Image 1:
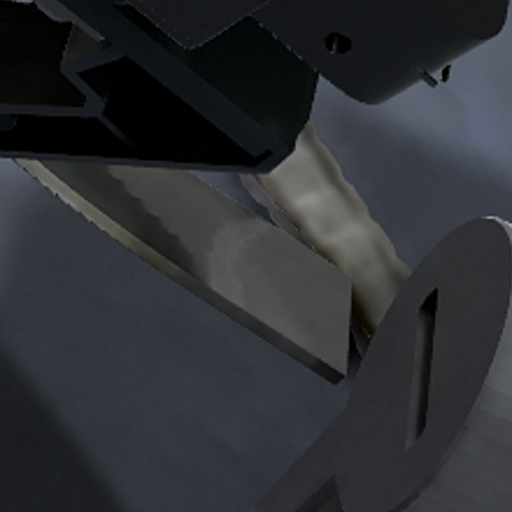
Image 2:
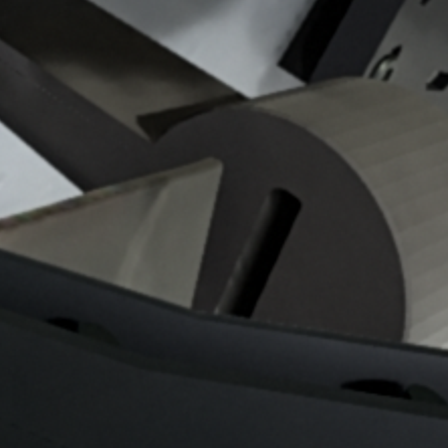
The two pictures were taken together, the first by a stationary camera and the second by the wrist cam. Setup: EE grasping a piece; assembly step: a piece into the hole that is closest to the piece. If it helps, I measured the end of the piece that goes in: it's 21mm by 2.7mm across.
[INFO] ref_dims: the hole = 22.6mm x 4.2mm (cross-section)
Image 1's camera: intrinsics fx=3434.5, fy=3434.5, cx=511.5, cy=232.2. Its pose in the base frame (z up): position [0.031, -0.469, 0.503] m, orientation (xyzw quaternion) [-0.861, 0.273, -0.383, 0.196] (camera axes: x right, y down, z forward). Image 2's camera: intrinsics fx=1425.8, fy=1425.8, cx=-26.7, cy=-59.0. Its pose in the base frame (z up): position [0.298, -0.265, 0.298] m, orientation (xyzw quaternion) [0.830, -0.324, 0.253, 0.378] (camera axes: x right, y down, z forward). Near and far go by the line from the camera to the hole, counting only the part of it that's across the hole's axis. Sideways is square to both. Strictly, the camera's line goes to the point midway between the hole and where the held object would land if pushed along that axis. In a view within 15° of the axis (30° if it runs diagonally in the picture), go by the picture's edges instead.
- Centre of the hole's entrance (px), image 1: (422, 367)
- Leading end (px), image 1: (348, 332)
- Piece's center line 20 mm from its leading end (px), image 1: (203, 250)
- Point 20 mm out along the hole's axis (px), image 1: (271, 295)
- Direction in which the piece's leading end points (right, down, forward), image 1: [0.80, 0.47, 0.38]
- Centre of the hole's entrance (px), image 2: (251, 273)
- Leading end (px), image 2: (198, 245)
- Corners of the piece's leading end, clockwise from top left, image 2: (207, 155), (224, 162), (188, 334), (172, 327)
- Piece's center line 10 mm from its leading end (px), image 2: (149, 265)
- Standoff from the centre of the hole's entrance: 8 mm
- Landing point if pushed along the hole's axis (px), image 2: (238, 231)
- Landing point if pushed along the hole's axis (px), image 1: (407, 360)
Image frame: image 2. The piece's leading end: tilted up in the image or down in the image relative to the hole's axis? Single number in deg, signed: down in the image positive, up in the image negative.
-1
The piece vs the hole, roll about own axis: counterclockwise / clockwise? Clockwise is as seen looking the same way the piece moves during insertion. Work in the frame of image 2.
Counterclockwise
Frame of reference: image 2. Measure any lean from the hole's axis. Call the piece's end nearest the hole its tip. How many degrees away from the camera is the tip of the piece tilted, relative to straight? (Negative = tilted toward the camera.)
4°
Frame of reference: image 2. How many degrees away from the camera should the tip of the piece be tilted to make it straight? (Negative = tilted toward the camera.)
-4°
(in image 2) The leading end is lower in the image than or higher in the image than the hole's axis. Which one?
Higher
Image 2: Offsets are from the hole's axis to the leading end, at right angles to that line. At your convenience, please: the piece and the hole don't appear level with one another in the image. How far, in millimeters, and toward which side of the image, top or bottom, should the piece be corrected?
Toward the bottom, 5 mm
